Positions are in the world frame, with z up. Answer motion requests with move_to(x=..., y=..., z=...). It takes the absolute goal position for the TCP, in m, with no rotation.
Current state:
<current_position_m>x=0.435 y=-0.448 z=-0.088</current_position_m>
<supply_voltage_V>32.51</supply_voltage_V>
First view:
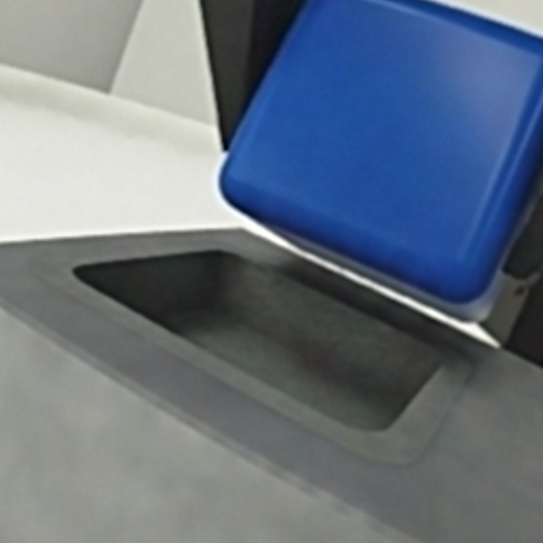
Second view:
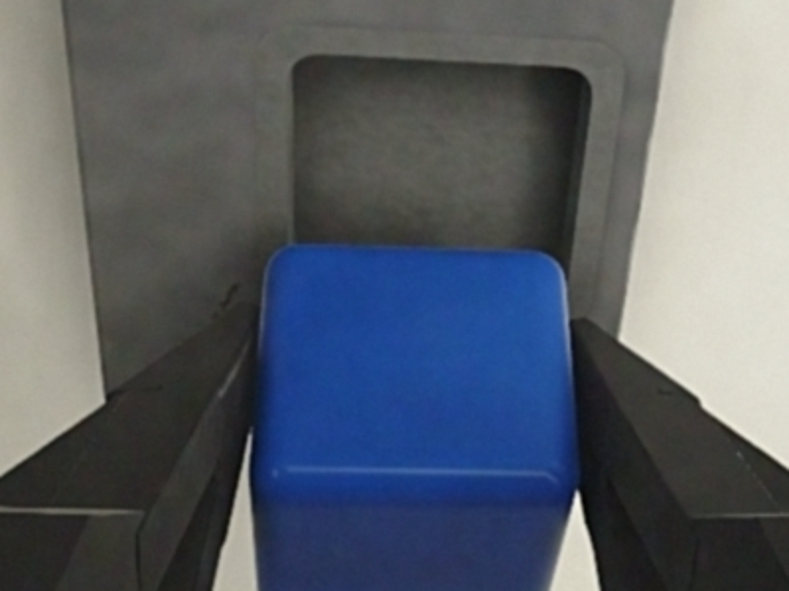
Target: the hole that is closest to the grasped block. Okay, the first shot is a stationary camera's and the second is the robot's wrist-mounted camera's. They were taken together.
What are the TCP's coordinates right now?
x=0.435 y=-0.448 z=-0.088
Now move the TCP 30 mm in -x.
move_to(x=0.405, y=-0.448, z=-0.088)
